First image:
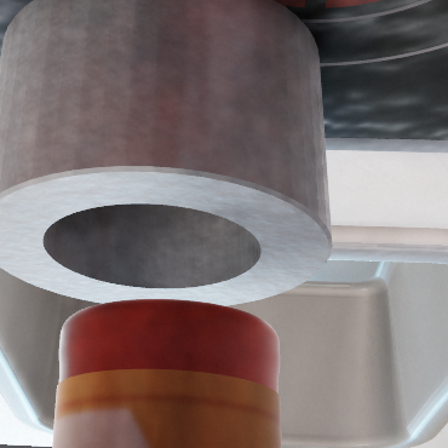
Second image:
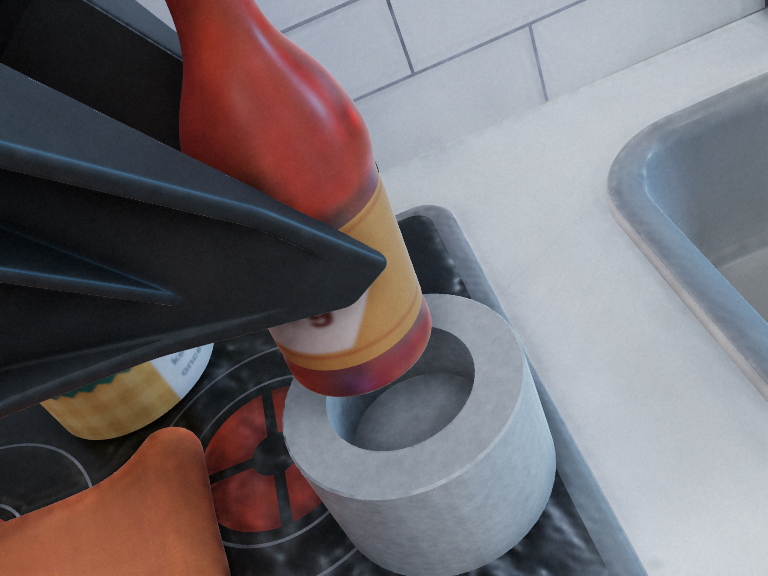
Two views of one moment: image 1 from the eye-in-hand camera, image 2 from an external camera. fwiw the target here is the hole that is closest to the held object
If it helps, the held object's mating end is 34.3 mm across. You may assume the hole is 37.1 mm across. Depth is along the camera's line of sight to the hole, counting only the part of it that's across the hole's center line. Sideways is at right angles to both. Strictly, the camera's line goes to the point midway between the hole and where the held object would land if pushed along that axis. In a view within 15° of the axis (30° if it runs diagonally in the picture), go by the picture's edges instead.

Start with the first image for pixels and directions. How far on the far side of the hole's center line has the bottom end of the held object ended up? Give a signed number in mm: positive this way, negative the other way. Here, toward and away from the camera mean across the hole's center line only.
-3.8

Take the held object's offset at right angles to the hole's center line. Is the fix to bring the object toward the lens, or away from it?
Away from the lens, 3.8 mm.

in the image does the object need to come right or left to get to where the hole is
left

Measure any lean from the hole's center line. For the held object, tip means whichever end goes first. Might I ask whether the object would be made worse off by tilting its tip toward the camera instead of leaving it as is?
Yes
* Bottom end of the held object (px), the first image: (169, 324)
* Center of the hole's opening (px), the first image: (151, 249)
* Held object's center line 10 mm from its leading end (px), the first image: (168, 391)
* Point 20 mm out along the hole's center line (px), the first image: (146, 371)
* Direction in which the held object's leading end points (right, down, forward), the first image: [0.05, -0.83, 0.56]
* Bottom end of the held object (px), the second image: (361, 342)
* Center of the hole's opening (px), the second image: (398, 384)
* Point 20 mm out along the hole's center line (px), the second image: (370, 328)
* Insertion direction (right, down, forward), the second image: [0.33, 0.69, 0.64]
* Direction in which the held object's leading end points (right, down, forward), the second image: [0.28, 0.71, 0.64]
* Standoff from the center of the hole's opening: 13.7 mm
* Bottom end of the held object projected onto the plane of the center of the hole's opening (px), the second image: (381, 379)
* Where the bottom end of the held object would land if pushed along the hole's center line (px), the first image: (172, 242)
